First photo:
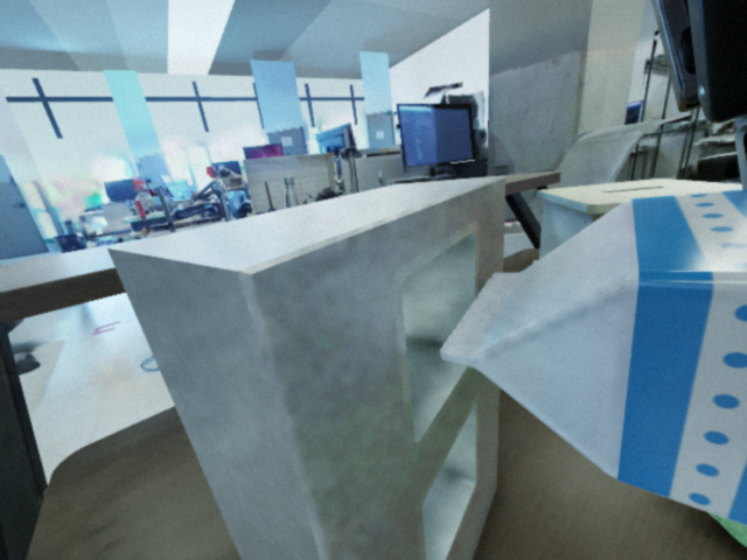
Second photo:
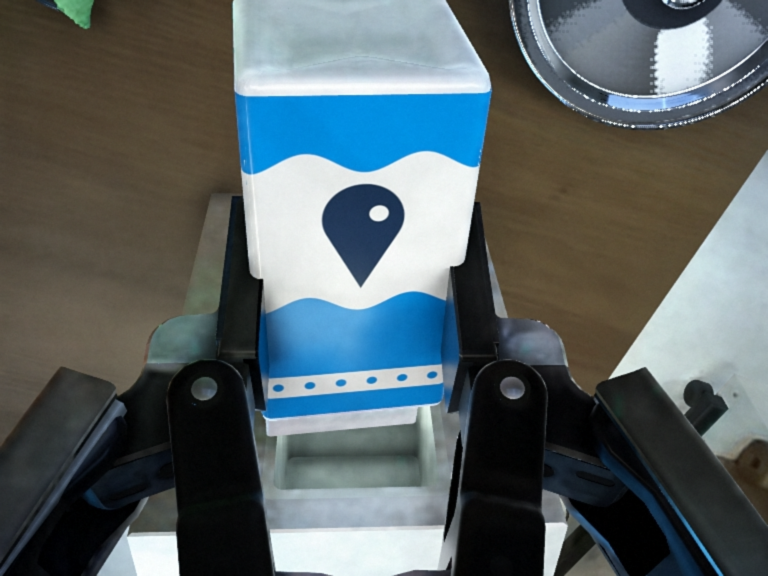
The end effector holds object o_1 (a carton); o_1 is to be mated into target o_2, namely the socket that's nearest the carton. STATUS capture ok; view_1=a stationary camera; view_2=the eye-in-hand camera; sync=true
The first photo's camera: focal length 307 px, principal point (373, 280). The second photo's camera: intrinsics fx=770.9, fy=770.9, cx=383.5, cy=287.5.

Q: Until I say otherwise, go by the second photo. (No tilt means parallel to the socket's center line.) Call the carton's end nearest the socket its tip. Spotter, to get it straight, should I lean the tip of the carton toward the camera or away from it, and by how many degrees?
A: Toward the camera, 4.1°
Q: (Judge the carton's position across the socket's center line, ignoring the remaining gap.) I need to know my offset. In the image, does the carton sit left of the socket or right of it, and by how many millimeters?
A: Left of it, 3.6 mm
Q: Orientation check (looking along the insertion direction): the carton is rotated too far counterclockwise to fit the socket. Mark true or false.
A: True
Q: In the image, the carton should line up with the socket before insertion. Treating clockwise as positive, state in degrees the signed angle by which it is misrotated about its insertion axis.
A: -5.9°
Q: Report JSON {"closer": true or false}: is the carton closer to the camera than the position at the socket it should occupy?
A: {"closer": true}
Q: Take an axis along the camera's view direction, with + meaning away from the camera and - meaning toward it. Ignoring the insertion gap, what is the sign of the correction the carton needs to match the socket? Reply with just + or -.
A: +
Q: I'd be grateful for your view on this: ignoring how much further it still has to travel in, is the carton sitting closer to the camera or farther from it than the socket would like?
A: closer
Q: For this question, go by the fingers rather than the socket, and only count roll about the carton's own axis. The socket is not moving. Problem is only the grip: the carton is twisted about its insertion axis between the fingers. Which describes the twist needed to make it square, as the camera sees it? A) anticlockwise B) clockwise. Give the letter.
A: B
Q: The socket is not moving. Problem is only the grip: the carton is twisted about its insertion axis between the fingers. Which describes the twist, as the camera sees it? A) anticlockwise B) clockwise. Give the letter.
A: A
